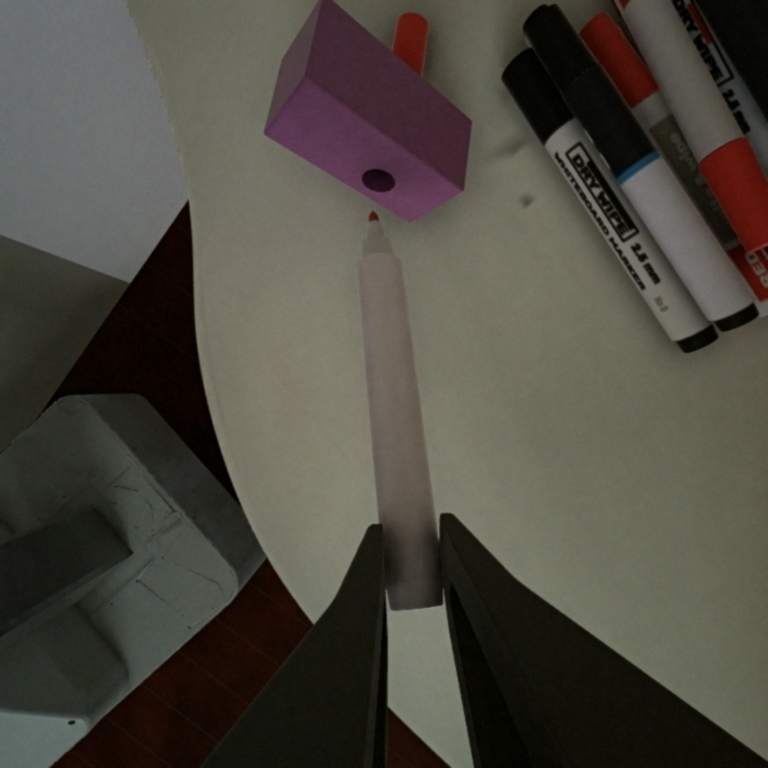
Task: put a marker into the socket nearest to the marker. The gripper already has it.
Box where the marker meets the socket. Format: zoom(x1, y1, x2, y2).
zoom(250, 140, 470, 360)
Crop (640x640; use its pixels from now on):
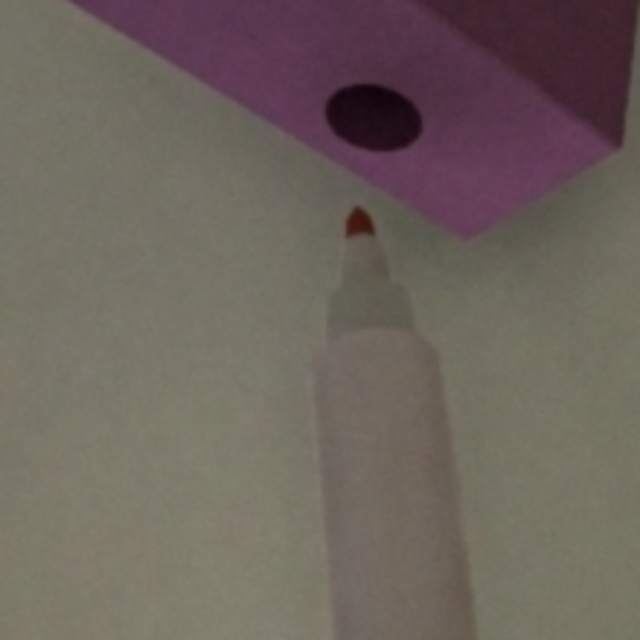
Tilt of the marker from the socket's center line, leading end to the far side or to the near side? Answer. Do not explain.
far side
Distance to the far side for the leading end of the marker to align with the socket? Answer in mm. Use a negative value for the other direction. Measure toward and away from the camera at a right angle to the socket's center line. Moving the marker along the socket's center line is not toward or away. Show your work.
Leading end at x=357, y=210, socket at x=373, y=119
Gap along the axis ≈ 13.1 mm
Pushed straight in, it lands at x=373, y=115
Its miss has a component of 3.8 px to the near side
Scale that way ≈ 5.5 px/mm
Offset = 3.8 / 5.5 = 0.7 mm
Answer: 0.7
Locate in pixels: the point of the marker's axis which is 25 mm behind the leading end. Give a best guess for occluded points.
x=376, y=382
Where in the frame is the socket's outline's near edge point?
x=379, y=85
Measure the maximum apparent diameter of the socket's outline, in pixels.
99 px
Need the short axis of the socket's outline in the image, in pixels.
65 px
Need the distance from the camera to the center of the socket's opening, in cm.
17.4 cm
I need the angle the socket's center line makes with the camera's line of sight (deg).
53°
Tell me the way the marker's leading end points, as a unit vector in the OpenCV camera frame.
[-0.09, -0.91, 0.39]
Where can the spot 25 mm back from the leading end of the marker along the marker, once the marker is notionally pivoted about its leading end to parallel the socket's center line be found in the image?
x=324, y=401
